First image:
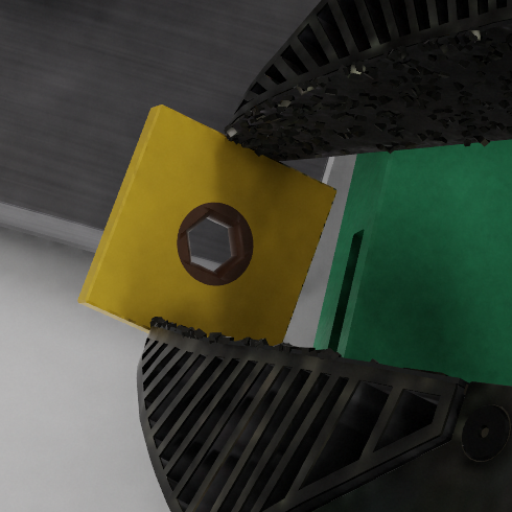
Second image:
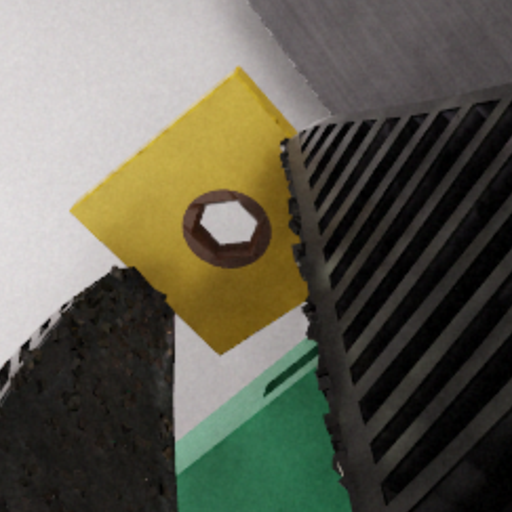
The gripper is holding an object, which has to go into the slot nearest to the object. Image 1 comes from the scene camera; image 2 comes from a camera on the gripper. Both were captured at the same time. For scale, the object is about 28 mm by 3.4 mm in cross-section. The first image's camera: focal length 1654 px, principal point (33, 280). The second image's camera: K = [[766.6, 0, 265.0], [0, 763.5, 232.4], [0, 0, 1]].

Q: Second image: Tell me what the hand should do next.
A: Tilt the object's tail end 10° away from the camera, pivoting on its leading end. Turn it 6° counterclockwise, as seen from its tail end. Shift the object 6.8 mm away from the camera. Then push it straight in.
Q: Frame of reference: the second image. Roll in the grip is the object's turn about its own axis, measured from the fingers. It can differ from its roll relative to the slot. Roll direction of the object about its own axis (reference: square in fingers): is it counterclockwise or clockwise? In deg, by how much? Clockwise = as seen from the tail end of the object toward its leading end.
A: 1° clockwise
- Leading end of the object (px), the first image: (298, 285)
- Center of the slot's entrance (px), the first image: (337, 327)
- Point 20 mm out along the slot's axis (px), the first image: (203, 285)
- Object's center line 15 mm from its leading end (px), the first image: (203, 241)
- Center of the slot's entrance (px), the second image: (337, 334)
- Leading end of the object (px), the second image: (300, 298)
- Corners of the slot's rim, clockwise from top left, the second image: (266, 384), (415, 265), (417, 276), (262, 398)
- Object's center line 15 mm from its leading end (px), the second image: (223, 217)
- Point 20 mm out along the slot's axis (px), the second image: (237, 232)
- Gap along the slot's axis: 8.8 mm
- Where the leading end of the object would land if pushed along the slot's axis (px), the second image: (346, 345)
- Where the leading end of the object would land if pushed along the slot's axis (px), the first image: (358, 304)
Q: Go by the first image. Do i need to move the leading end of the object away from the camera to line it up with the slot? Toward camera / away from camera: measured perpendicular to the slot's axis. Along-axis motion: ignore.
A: Yes
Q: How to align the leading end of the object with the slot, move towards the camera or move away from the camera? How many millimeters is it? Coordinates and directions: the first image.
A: 5.7 mm away
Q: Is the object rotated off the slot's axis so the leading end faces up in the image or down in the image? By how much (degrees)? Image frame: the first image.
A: 7° down
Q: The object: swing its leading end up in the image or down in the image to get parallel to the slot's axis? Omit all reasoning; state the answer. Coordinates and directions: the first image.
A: Up
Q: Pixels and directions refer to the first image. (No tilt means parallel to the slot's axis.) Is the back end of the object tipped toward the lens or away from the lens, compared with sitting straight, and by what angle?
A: Toward the lens, 8°
